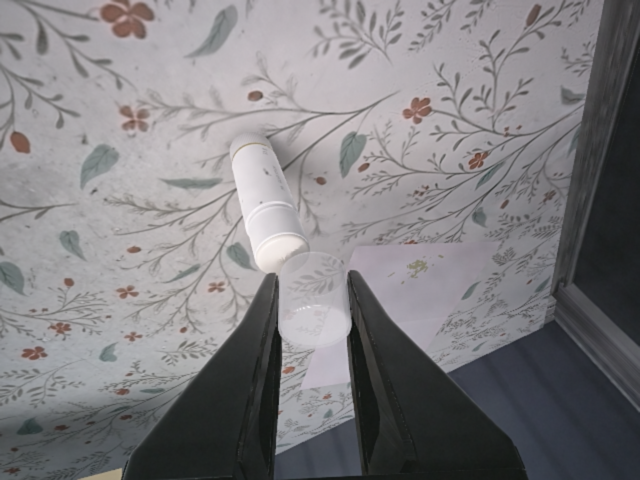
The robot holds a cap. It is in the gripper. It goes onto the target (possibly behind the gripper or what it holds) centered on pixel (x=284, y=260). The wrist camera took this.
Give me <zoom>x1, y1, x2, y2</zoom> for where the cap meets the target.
<zoom>220, 210, 360, 350</zoom>
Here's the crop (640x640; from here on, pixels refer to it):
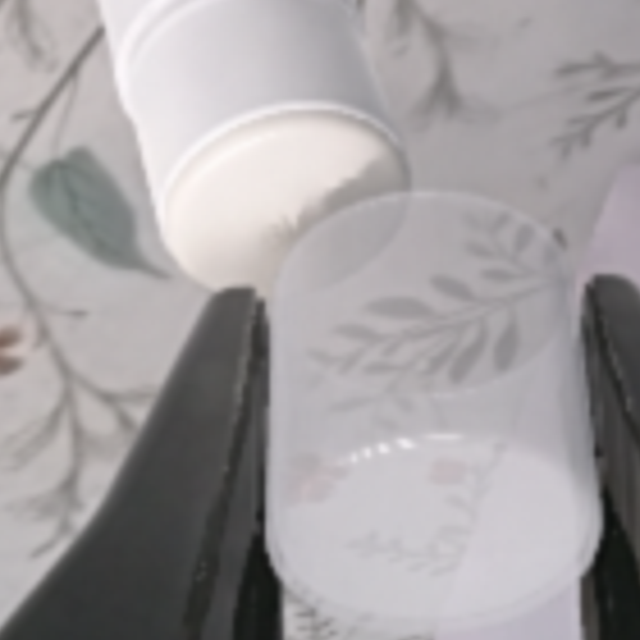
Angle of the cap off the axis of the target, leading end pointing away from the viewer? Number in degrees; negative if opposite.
5
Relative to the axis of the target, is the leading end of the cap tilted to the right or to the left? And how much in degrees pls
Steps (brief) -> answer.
Leading end at (424, 299)
20 mm back along its center line: (432, 489)
If it were straight, that would be at (495, 487)
The difference has a component of 60.0 px to the left
At about 13.0 px/mm, that's 60.0 / 13.0 = 4.6 mm
Its tail end leans asin(4.6 / 20) = 13° that way, so its leading end points to the right
Answer: Right, 13°
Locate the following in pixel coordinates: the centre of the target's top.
(296, 231)
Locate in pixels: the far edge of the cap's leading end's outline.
(451, 395)
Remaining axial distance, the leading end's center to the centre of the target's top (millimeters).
11.1 mm
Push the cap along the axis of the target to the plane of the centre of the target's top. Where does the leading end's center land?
(391, 210)
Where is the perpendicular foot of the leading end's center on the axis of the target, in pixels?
(325, 322)
